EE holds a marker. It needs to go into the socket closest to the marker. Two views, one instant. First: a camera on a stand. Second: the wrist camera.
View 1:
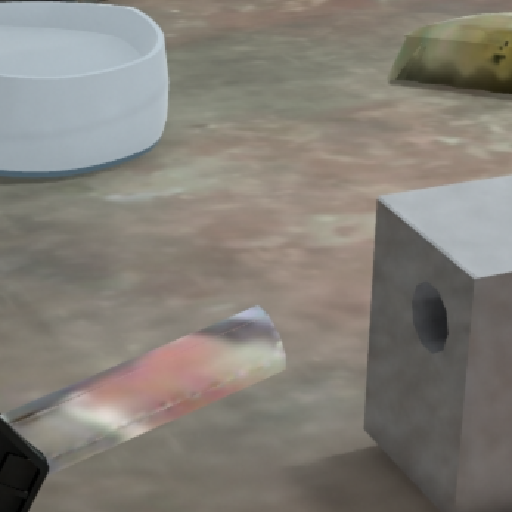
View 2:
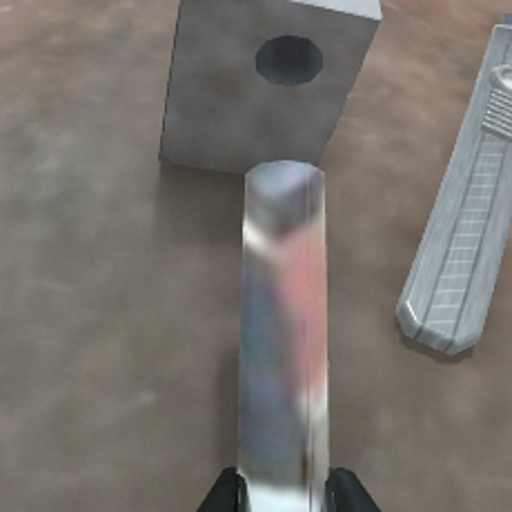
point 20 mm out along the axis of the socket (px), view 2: (288, 126)
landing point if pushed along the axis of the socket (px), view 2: (286, 55)

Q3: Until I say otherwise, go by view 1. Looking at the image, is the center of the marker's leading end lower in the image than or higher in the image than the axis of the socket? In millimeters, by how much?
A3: higher, 1.8 mm

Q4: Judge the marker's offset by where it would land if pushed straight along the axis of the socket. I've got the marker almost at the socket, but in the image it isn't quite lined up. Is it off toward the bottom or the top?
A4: top
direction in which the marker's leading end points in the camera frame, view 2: [0.00, -0.92, 0.39]
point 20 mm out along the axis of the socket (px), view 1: (339, 334)
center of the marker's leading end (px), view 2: (285, 178)
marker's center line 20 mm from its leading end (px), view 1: (175, 379)
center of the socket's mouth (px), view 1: (429, 317)

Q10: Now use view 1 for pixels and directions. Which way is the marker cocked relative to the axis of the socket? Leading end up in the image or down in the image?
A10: up

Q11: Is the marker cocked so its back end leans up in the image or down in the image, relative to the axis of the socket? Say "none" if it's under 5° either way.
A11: down
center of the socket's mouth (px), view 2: (289, 61)

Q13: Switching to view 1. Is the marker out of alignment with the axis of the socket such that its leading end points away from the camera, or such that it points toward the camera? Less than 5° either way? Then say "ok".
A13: ok
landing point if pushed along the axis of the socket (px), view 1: (427, 308)
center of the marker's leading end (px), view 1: (268, 338)
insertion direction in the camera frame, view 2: [0.00, -0.81, 0.59]
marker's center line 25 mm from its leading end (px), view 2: (284, 316)

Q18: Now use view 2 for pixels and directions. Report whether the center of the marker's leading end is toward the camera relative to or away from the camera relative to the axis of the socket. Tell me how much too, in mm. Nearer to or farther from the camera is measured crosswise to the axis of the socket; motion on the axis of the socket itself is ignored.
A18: toward, 1.7 mm
